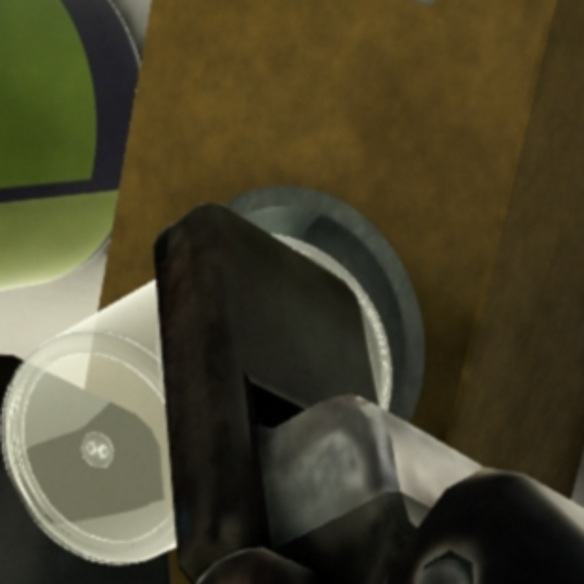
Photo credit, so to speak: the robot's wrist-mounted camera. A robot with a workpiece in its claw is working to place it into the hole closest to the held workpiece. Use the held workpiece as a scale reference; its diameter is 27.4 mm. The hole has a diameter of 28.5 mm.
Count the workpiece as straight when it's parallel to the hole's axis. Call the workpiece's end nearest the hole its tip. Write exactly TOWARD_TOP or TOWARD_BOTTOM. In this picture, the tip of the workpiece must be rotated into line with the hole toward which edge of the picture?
TOWARD_BOTTOM
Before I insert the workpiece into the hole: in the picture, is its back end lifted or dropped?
Dropped
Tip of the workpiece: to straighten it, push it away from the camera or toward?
Toward
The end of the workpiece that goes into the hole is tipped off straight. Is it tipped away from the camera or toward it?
away
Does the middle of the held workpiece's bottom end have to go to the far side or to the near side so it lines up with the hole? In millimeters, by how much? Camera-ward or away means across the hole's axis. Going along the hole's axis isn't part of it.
0.4 mm to the far side
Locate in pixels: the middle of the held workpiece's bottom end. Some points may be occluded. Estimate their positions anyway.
(271, 362)
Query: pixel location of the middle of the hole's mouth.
(289, 338)
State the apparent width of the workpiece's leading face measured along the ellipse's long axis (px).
263
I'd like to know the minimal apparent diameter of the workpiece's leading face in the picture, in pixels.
225
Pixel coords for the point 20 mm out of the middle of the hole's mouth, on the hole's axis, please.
(175, 368)
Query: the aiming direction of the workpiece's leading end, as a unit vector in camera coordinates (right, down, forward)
[0.46, -0.16, 0.87]
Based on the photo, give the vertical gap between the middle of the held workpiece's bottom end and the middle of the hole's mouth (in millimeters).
4.7
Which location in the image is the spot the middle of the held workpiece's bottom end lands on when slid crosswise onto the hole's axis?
(264, 345)
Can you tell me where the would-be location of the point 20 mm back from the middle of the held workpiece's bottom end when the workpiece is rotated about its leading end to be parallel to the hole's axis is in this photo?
(152, 395)
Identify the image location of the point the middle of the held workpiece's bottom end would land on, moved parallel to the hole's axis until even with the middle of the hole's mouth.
(296, 355)
